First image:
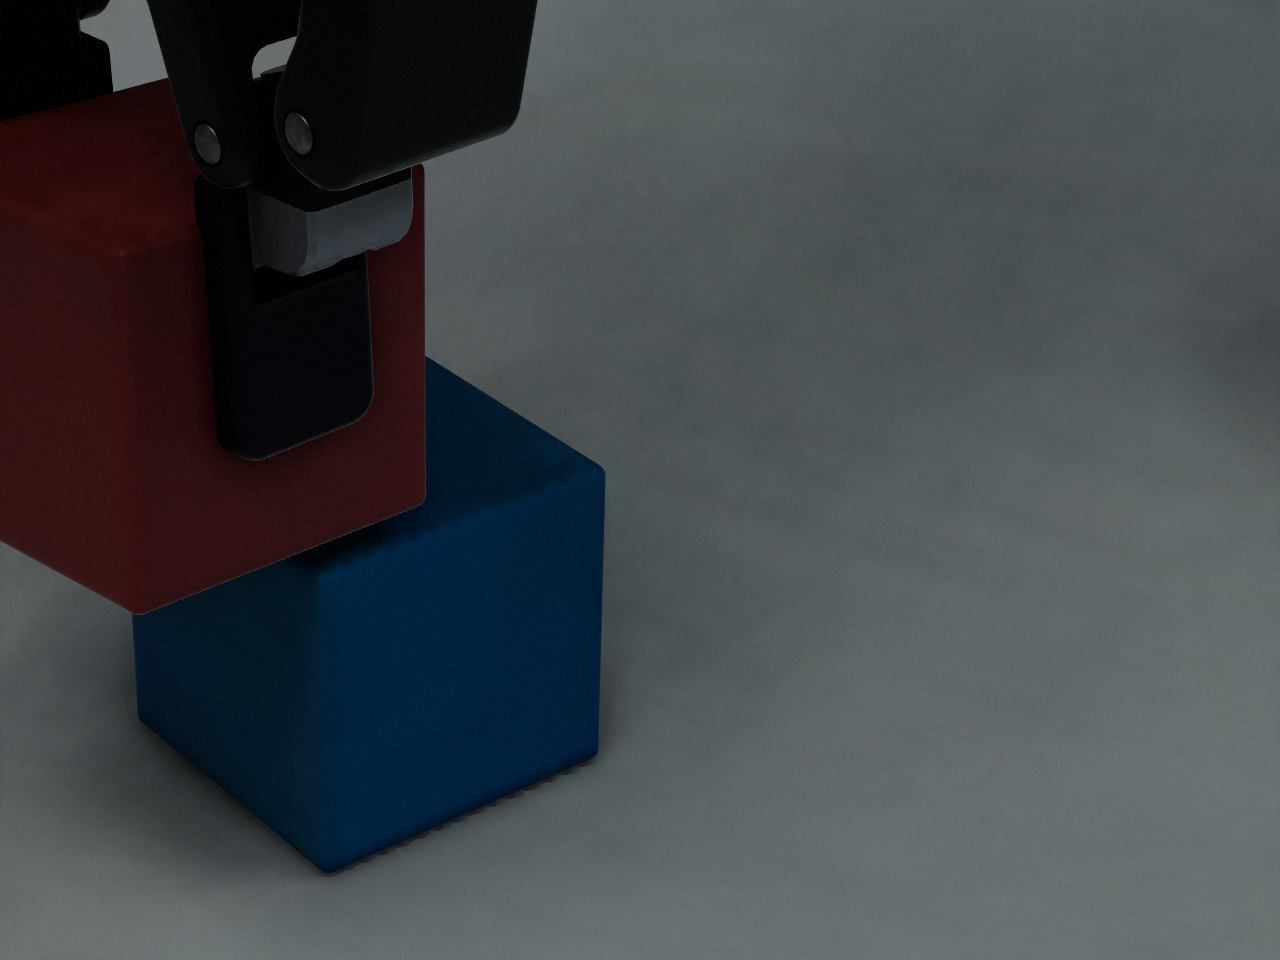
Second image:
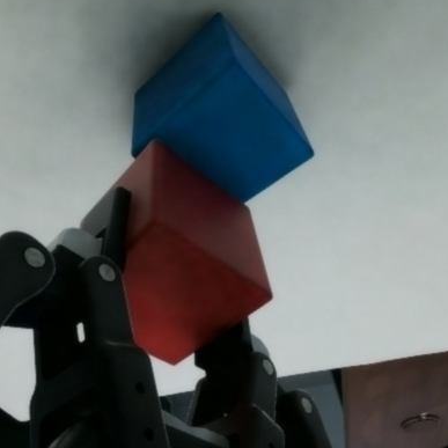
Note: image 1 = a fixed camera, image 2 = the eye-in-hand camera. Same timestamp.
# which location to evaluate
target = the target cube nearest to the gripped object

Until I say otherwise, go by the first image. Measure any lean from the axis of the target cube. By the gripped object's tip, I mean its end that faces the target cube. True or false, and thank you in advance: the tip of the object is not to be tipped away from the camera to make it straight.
False

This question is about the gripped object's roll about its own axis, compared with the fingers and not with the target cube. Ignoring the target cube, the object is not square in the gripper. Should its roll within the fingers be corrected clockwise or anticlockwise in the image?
Clockwise

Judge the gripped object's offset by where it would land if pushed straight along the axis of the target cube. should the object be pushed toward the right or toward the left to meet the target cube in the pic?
toward the right

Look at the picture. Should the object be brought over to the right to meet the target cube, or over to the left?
right

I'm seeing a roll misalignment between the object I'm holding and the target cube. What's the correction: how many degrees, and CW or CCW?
6° CW

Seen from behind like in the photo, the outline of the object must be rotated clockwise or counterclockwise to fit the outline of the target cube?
clockwise

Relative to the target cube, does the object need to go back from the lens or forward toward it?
Back from the lens, 20.2 mm.

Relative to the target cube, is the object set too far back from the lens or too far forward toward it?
Too far forward toward the lens, 20.2 mm.

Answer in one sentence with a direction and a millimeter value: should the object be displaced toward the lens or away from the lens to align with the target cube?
It should be displaced 20.2 mm away from the lens.
